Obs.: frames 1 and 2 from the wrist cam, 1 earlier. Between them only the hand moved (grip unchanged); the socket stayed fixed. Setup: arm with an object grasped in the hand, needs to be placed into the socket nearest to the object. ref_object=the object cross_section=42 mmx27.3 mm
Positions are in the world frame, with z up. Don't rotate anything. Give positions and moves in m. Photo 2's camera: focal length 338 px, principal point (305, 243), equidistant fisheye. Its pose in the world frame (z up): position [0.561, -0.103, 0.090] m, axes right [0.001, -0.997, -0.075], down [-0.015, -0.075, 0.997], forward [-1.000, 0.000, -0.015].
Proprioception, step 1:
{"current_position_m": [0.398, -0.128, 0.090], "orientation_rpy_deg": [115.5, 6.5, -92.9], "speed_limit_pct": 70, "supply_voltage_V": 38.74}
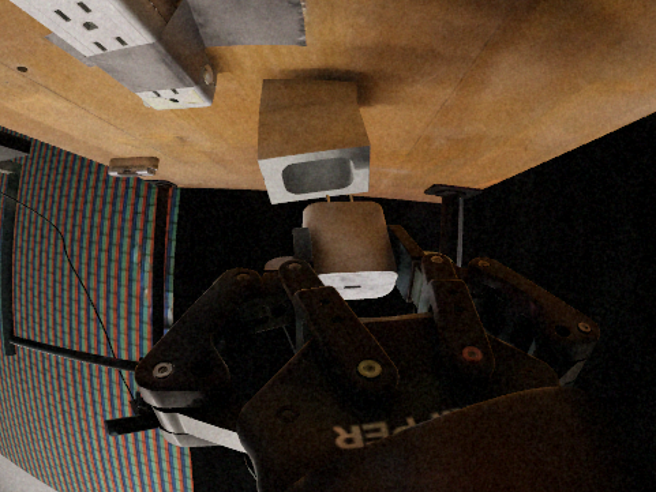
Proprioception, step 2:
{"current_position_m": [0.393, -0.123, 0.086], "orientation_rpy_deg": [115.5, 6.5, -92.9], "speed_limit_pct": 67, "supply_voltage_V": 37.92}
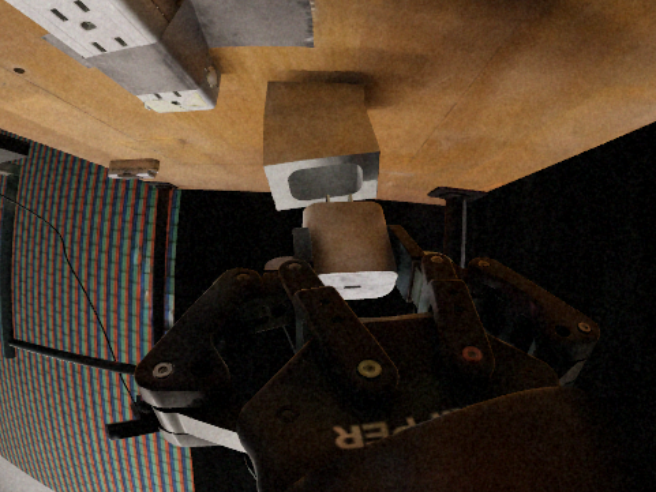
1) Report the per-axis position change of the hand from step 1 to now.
[-0.005, 0.005, -0.004]
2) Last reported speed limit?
67%
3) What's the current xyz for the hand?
[0.393, -0.123, 0.086]
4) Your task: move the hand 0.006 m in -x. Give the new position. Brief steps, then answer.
Now at [0.393, -0.123, 0.086]
Move by [-0.006, 0.000, 0.000]
x: 0.393 - 0.006 = 0.387
y: -0.123 + 0.000 = -0.123
z: 0.086 + 0.000 = 0.086
Answer: [0.387, -0.123, 0.086]
